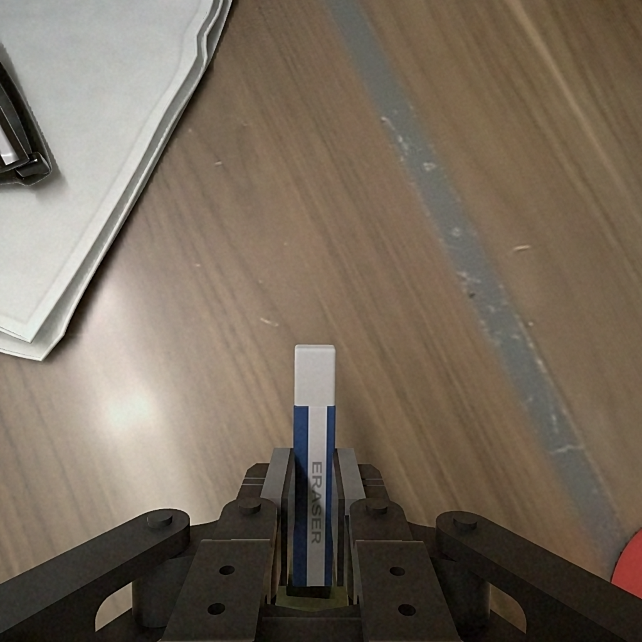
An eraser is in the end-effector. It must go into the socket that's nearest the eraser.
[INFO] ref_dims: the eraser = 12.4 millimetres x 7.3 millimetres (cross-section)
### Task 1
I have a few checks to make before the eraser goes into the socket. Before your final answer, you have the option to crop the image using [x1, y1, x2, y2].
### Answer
[210, 410, 430, 630]
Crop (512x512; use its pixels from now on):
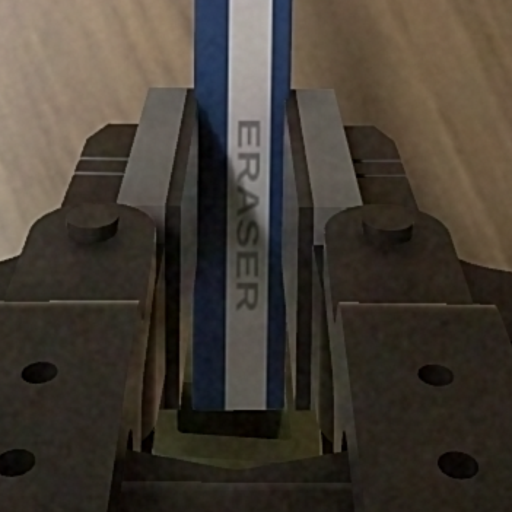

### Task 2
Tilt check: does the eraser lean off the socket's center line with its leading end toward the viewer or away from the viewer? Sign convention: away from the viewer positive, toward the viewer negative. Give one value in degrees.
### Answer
1

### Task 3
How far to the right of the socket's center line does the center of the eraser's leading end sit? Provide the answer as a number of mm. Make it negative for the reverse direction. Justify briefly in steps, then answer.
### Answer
Leading end at (238, 393), socket at (232, 410)
Gap along the axis ≈ 3.8 mm
Pushed straight in, it lands at (234, 419)
Its miss has a component of 3.0 px to the right
Scale that way ≈ 7.3 px/mm
Offset = 3.0 / 7.3 = 0.4 mm
Answer: 0.4

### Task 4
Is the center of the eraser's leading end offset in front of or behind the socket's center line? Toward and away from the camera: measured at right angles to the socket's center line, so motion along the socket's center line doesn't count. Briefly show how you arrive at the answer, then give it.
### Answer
Leading end at (238, 393), socket at (232, 410)
Gap along the axis ≈ 3.8 mm
Pushed straight in, it lands at (234, 419)
Its miss has a component of 8.9 px toward the viewer
Scale that way ≈ 4.89 px/mm
Offset = 8.9 / 4.89 = 1.8 mm
Answer: in front

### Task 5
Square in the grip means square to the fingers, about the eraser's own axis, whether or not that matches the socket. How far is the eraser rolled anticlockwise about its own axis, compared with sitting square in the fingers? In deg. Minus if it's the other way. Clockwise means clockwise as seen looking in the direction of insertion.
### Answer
1

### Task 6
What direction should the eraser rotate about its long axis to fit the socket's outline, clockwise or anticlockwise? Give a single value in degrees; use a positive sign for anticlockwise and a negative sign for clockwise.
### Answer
2

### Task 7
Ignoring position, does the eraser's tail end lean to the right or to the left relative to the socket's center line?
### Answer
left

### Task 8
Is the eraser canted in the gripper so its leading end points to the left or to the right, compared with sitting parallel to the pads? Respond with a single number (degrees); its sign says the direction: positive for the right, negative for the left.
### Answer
0

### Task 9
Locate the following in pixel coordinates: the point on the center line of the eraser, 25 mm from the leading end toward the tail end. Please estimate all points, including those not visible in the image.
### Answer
(240, 221)

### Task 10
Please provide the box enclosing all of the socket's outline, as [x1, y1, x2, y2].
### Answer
[177, 381, 292, 440]

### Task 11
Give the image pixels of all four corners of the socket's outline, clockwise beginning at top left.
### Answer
(177, 381), (284, 389), (292, 440), (177, 432)

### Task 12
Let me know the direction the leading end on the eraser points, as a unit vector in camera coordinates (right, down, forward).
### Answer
[-0.01, 0.99, 0.14]

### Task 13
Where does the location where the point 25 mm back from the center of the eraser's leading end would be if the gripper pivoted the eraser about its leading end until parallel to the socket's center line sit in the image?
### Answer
(262, 222)
